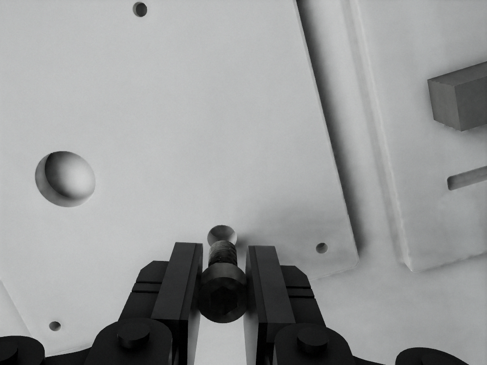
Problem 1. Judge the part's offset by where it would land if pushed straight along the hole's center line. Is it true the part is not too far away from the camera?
No
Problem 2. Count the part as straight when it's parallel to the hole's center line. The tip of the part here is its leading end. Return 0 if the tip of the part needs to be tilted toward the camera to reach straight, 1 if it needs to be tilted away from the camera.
0
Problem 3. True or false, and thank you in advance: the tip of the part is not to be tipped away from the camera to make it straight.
True
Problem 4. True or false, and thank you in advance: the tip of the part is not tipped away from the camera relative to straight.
False
